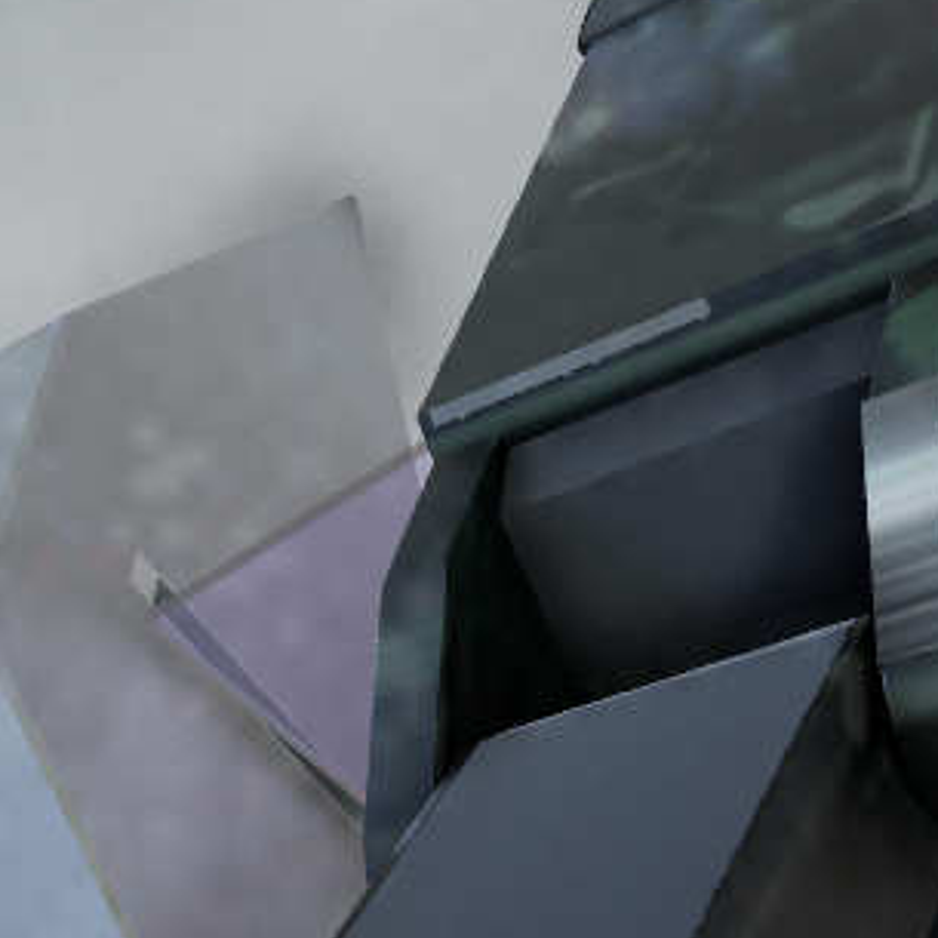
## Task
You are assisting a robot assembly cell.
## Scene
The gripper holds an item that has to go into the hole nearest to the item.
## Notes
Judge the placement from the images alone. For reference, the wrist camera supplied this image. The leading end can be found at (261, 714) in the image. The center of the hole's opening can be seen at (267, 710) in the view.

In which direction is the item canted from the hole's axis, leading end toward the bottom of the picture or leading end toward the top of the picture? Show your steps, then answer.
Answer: Leading end at (261, 714)
10 mm back along its center line: (364, 651)
If it were straight, that would be at (366, 663)
The difference has a component of 11.3 px toward the top of the picture
At about 13.09 px/mm, that's 11.3 / 13.09 = 0.9 mm
Its tail end leans asin(0.9 / 10) = 5° that way, so its leading end points toward the bottom of the picture
Final answer: down
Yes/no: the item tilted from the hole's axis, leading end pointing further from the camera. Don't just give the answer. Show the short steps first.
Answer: Leading end at (261, 714)
10 mm back along its center line: (364, 651)
If it were straight, that would be at (366, 663)
The difference has a component of 3.5 px further from the camera
At about 5.7 px/mm, that's 3.5 / 5.7 = 0.6 mm
Its tail end leans asin(0.6 / 10) = 3° that way, so its leading end points nearer to the camera
Final answer: no
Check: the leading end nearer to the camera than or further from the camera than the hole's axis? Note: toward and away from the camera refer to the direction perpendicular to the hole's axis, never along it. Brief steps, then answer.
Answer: Leading end at (261, 714), hole at (267, 710)
Gap along the axis ≈ 1.8 mm
Pushed straight in, it lands at (243, 722)
Its miss has a component of 26.7 px nearer to the camera
Scale that way ≈ 6.16 px/mm
Offset = 26.7 / 6.16 = 4.3 mm
Final answer: nearer
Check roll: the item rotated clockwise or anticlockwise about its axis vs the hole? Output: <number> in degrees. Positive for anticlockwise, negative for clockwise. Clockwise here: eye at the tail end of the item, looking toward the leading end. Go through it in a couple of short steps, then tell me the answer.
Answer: Across its leading end, its midline runs from (146, 618) to (367, 802)
Matched to the hole, that would run from (147, 599) to (368, 822)
So it's rolled about 9° anticlockwise
Final answer: 9
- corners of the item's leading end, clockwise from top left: (146, 610), (366, 795), (368, 810), (146, 625)
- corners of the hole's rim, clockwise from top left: (158, 576), (373, 810), (370, 838), (152, 602)
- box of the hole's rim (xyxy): [152, 576, 373, 838]
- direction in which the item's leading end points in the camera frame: [-0.82, 0.53, 0.20]
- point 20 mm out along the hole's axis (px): (475, 610)
